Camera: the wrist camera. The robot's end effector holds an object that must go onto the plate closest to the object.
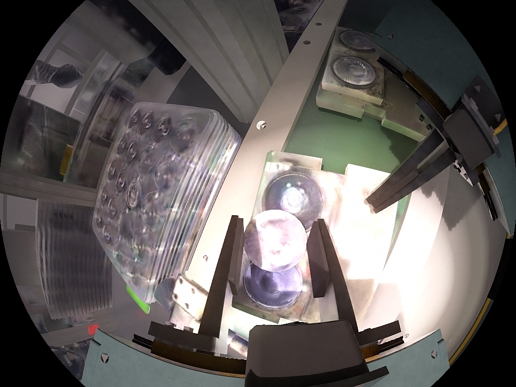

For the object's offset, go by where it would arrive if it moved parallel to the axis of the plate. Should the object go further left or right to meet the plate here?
right
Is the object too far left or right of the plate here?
left
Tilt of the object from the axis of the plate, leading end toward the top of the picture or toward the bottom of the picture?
down
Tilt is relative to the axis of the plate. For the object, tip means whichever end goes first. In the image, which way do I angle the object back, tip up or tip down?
Tip up
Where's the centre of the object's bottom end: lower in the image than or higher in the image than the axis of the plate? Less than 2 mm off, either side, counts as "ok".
higher
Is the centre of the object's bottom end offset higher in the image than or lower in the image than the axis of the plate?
higher
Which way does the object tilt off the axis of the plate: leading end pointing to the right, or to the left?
left
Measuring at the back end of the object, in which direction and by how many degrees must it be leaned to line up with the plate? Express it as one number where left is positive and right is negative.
+16.4°
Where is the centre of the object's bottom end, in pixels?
(275, 239)
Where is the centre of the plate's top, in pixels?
(283, 245)
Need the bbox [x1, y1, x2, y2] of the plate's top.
[230, 160, 340, 323]
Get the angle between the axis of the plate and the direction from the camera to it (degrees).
12.3
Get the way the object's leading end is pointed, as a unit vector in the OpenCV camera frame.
[0.01, 0.44, 0.90]
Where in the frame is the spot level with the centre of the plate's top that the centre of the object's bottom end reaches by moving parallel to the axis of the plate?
(279, 237)
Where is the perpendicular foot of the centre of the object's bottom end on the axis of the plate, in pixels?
(280, 247)
